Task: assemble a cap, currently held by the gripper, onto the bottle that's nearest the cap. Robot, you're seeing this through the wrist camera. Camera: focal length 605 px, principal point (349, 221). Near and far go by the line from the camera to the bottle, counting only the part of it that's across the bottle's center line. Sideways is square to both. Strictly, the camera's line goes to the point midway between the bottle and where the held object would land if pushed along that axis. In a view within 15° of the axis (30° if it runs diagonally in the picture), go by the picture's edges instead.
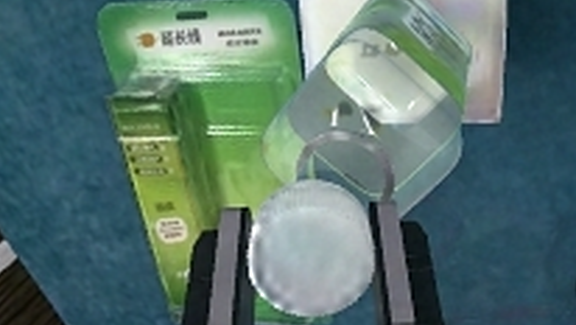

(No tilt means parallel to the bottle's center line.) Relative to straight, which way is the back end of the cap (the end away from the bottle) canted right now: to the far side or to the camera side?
Camera side

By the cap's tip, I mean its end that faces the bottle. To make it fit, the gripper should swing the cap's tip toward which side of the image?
Right

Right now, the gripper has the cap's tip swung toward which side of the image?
Left

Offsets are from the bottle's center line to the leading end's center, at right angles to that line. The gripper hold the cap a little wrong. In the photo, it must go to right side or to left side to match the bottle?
Right side

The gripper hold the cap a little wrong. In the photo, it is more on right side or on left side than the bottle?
Left side
